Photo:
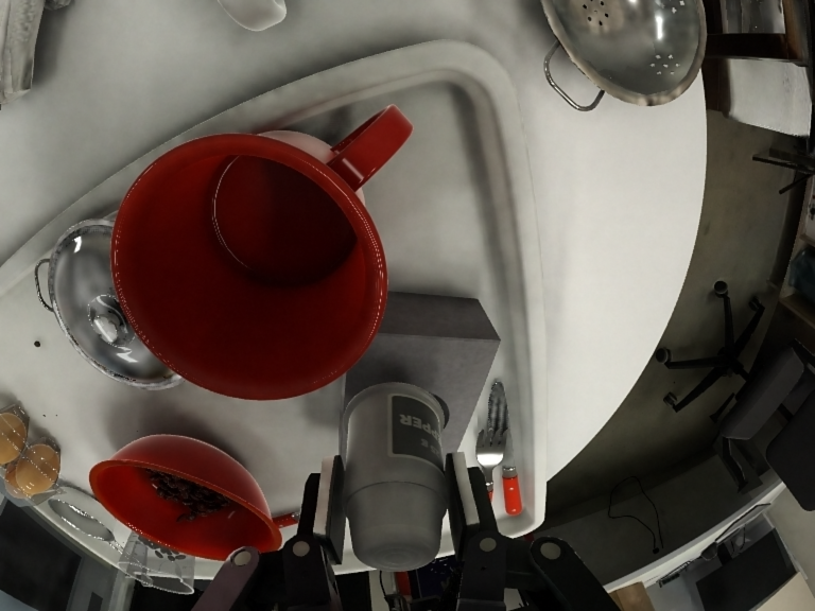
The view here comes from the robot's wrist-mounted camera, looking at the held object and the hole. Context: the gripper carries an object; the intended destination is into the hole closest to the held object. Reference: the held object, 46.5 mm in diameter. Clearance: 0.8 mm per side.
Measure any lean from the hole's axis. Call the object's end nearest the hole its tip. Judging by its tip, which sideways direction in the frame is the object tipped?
Right

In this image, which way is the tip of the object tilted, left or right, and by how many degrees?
Right, 4 degrees

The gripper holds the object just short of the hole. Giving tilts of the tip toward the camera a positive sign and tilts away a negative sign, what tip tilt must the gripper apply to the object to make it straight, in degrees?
+7°

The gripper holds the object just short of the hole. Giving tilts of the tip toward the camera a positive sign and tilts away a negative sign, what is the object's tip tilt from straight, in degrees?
-7°

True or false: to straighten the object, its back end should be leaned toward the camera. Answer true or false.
false

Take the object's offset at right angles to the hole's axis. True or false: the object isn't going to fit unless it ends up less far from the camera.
False

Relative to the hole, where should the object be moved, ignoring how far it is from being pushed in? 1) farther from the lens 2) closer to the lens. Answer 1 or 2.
1

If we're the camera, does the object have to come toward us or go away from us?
away from us

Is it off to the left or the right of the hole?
left

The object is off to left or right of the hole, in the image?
Left

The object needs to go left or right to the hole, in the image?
Right
